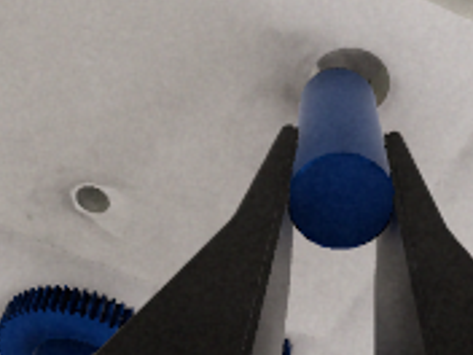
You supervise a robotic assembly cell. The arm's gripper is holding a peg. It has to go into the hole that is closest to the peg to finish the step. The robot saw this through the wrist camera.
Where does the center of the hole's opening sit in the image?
[349, 83]
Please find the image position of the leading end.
[337, 103]
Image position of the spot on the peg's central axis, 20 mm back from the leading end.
[338, 135]
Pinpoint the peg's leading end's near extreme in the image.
[337, 66]
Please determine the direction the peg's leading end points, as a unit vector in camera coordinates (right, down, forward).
[0.00, -0.23, 0.97]
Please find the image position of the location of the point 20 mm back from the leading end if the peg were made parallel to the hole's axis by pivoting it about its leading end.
[336, 161]
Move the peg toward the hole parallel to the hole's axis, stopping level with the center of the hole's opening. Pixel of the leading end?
[337, 92]
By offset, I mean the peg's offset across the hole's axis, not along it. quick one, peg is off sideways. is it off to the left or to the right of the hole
to the left
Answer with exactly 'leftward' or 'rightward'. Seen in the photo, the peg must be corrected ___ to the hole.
rightward
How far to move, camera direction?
2.3 mm toward the camera.
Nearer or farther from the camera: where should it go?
nearer
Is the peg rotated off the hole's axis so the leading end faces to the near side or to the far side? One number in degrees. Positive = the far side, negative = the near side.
+15
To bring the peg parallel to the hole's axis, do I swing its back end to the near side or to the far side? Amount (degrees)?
15 degrees to the far side
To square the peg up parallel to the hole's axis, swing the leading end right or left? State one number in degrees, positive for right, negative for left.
+1
